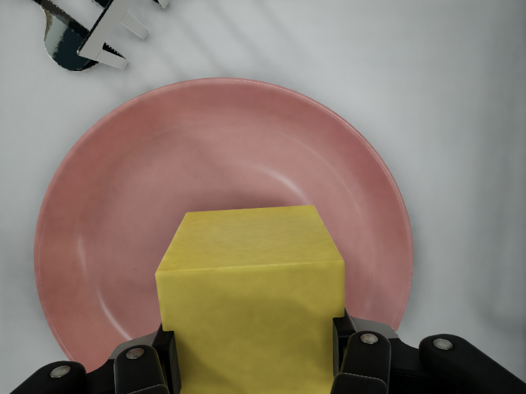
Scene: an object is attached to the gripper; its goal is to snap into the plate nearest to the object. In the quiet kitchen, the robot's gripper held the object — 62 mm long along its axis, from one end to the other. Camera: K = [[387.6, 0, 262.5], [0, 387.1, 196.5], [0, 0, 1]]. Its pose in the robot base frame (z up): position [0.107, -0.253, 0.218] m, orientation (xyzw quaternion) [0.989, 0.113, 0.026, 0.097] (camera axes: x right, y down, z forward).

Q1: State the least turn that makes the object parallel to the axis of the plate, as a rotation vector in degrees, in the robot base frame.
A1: [-4, -1, 0]
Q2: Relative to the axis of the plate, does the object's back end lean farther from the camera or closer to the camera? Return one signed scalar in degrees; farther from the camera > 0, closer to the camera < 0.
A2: 4
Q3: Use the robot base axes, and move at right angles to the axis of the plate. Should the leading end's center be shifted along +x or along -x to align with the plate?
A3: -x
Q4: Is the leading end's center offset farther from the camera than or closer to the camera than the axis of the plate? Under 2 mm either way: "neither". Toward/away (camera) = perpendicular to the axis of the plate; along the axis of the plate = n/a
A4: Closer
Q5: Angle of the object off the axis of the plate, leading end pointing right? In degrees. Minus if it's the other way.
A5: 0
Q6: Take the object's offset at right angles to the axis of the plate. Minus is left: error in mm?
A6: 13.3 mm
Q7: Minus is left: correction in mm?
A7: -13.3 mm
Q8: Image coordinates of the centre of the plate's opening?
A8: [226, 274]
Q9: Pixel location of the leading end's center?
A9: [253, 265]
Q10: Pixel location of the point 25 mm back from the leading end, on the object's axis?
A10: [254, 291]
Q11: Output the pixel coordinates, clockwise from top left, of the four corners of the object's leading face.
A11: [185, 211], [314, 204], [316, 315], [197, 322]
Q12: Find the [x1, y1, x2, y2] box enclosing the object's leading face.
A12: [185, 204, 316, 322]
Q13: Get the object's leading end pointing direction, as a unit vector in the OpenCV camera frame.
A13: [-0.03, -0.27, 0.96]
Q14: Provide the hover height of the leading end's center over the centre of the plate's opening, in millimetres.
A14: 12.6
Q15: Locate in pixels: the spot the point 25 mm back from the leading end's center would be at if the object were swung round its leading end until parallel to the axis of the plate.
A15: [254, 287]
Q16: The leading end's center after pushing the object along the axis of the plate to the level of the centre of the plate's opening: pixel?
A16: [253, 256]
